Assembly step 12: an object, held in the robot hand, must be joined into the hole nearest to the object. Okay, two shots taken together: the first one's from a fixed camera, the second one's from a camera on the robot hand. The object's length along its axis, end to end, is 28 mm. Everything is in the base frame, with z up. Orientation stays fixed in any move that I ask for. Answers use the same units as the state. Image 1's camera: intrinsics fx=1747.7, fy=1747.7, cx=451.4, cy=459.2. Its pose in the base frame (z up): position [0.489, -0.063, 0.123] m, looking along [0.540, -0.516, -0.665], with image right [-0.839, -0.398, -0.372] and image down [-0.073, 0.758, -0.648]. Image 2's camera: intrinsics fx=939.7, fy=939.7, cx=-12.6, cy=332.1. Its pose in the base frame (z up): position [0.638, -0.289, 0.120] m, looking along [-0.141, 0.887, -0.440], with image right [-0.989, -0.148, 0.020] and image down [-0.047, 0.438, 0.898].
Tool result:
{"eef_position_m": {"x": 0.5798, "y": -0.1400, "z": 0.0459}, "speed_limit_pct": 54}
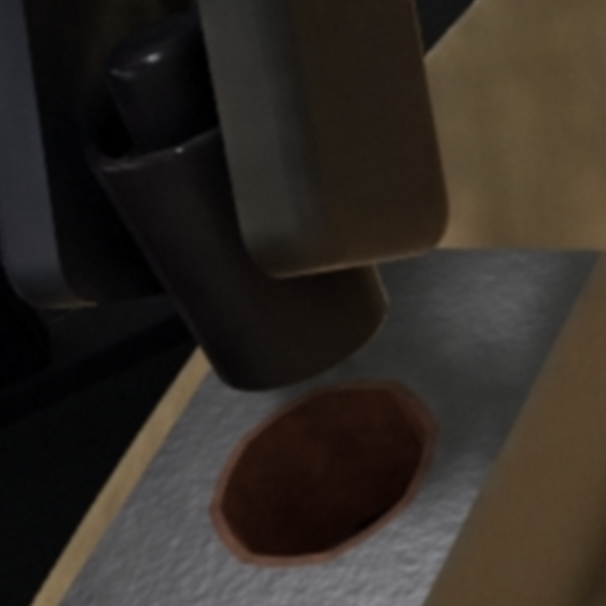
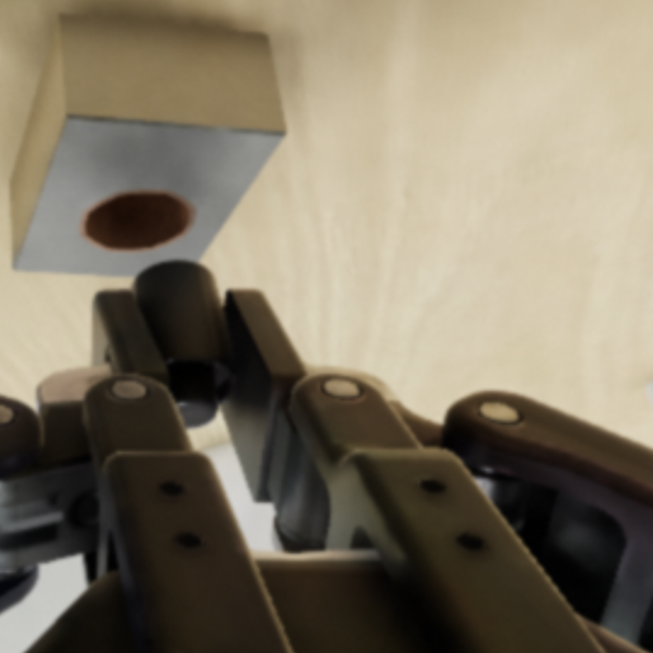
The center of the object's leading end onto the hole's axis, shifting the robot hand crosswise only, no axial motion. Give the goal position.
{"x": 0.5846, "y": -0.1378, "z": 0.0459}
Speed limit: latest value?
54%
